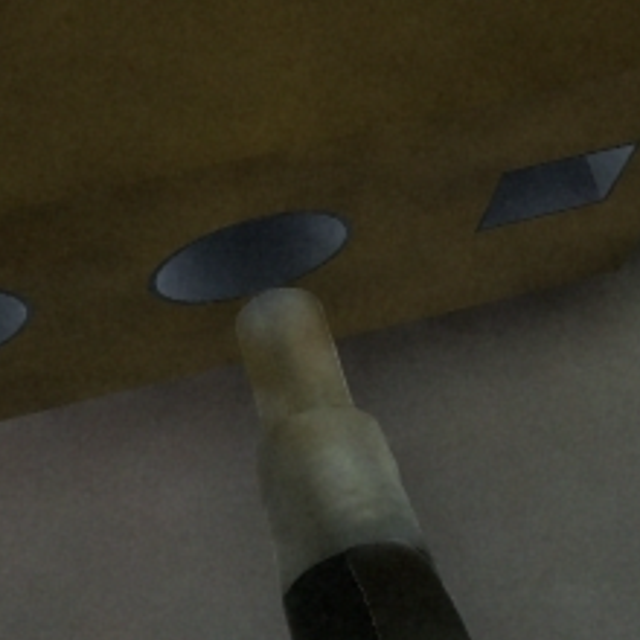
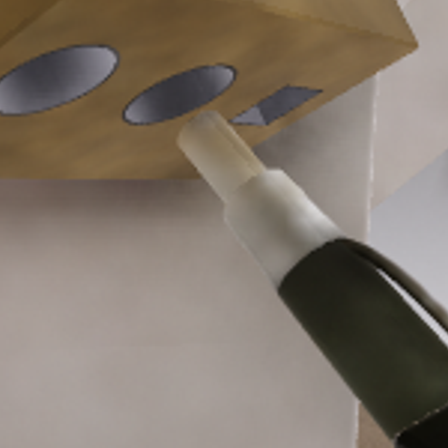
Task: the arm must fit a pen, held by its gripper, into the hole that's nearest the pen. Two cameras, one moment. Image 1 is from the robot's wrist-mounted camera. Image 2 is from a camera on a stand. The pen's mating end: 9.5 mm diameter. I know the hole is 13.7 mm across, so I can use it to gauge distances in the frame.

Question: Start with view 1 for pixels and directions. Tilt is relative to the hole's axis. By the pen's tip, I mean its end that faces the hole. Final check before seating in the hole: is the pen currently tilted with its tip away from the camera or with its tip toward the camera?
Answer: It is tilted with its tip 20° away from the camera.

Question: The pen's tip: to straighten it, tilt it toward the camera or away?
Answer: Toward, by 20°.

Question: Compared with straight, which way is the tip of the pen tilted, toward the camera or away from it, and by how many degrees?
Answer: Away from the camera, 20°

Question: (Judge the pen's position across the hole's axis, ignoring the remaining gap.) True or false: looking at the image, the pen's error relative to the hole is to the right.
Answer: True
